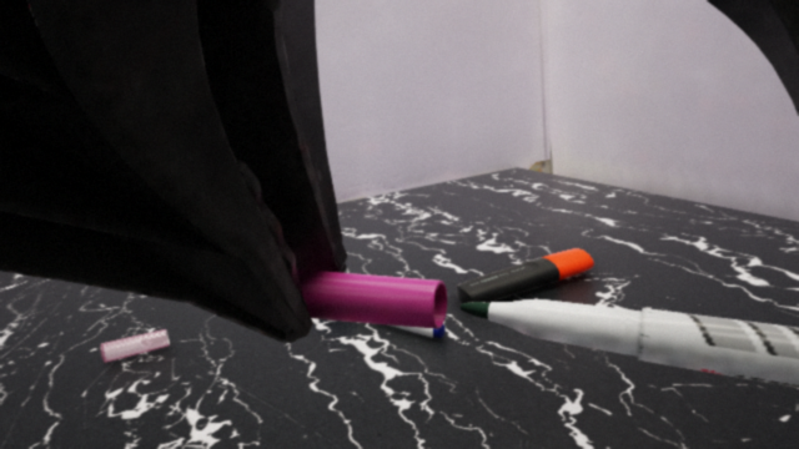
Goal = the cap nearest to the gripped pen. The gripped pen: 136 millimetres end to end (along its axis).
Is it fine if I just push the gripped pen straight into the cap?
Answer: No. Tilt the gripped pen's rear end 4 degrees toward the top of the picture and 3 degrees further from the camera, pivoting on its leading end. Then slide it straight in.
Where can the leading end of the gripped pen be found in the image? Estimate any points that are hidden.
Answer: [460, 306]
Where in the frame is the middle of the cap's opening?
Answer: [440, 304]
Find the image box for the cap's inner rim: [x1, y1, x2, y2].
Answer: [433, 283, 446, 325]
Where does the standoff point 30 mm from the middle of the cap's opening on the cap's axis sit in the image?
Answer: [582, 316]
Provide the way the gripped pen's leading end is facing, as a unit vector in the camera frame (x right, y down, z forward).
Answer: [-0.90, -0.07, 0.44]
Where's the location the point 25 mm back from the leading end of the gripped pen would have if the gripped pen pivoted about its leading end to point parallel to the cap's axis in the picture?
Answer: [580, 316]
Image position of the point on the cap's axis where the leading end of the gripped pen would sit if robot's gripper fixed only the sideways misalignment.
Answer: [460, 306]
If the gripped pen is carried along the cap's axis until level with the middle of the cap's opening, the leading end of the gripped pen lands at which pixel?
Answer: [440, 305]
